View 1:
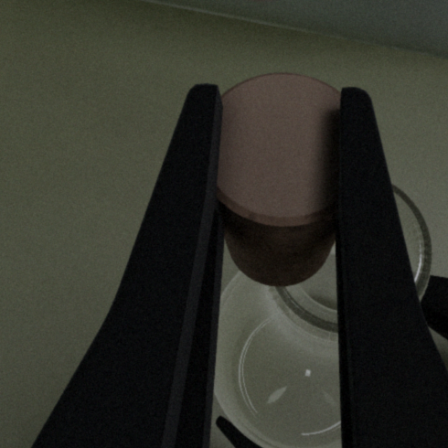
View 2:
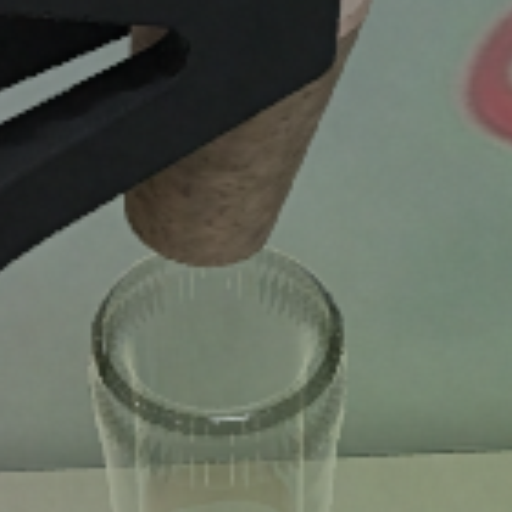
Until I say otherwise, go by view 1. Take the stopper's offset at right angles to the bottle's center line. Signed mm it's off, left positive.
11.7 mm
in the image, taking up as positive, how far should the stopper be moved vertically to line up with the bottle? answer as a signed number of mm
-0.7 mm
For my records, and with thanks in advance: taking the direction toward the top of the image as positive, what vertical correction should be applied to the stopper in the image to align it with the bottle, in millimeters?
-0.7 mm
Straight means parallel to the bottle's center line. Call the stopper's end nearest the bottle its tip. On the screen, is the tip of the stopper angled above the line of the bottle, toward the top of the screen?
No
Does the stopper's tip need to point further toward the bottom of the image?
No
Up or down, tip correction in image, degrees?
Up 11.2°
